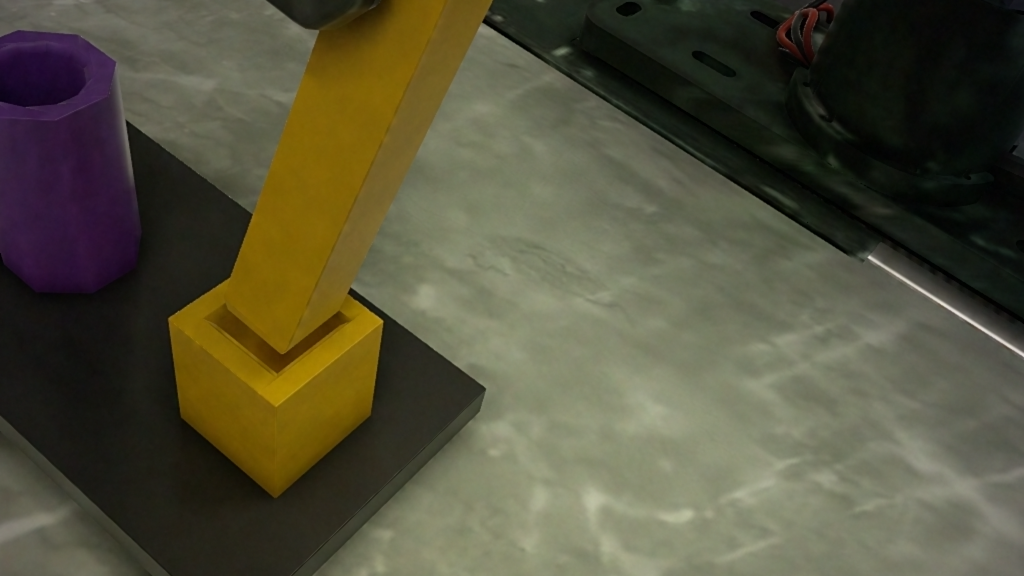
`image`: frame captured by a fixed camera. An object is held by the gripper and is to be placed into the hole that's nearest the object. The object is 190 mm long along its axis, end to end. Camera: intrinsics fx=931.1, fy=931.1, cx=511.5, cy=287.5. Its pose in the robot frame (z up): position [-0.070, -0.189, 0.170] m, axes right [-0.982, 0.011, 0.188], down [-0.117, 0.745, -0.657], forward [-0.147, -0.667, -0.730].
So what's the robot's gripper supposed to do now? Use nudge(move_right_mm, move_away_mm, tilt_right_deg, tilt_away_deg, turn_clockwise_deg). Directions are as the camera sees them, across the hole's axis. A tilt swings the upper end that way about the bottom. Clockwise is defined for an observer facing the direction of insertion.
nudge(0.1, 2.2, -15, 0, 5)
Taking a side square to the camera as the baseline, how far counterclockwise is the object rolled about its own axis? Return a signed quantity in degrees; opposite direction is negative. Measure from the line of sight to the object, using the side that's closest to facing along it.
-24
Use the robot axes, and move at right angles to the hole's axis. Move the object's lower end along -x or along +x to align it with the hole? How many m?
0.000 m
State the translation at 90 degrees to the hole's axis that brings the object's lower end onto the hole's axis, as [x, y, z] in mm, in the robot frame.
[0.2, -2.2, 0.0]
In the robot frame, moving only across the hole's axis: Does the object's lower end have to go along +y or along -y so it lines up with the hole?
-y
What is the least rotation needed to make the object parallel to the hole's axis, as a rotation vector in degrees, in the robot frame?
[-2, 14, 0]
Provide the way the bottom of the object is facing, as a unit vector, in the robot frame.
[0.25, 0.03, -0.97]
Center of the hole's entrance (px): (278, 319)
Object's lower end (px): (278, 314)
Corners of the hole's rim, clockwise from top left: (206, 318), (280, 268), (348, 320), (276, 375)
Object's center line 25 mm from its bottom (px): (321, 214)
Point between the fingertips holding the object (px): (364, 20)
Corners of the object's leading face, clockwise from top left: (222, 308), (274, 273), (330, 320), (281, 358)
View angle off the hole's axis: 39 deg
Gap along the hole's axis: 0.004 m
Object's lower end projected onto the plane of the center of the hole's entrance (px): (277, 329)
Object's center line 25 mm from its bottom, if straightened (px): (278, 208)
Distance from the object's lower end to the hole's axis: 0.002 m
